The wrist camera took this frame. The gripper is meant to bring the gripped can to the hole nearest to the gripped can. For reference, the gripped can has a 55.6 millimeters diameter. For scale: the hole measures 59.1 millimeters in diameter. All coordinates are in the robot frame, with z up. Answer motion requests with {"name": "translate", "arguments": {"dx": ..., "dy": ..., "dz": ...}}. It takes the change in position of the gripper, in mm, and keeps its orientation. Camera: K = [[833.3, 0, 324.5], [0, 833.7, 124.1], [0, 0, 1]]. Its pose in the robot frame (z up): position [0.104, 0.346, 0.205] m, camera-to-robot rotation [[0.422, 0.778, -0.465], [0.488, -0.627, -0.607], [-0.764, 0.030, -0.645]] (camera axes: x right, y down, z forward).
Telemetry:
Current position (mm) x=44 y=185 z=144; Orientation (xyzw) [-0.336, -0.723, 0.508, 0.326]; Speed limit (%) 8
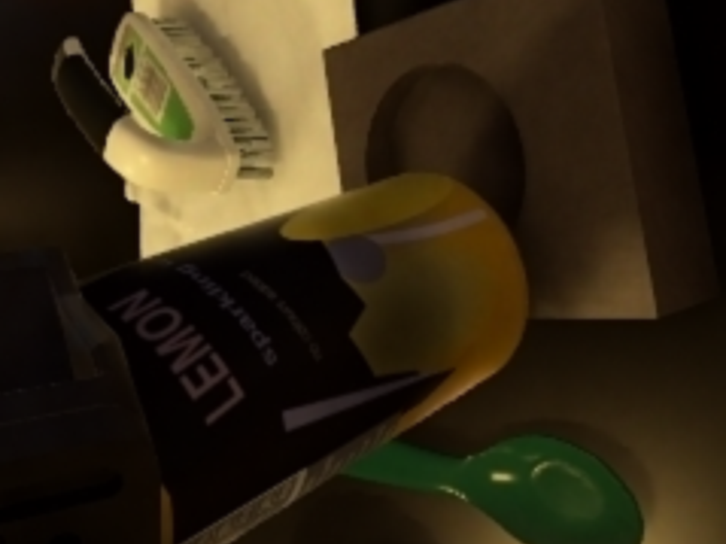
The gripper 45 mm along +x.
{"name": "translate", "arguments": {"dx": 45, "dy": 0, "dz": 0}}
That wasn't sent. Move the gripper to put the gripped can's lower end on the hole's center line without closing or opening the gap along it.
{"name": "translate", "arguments": {"dx": -26, "dy": 9, "dz": 0}}
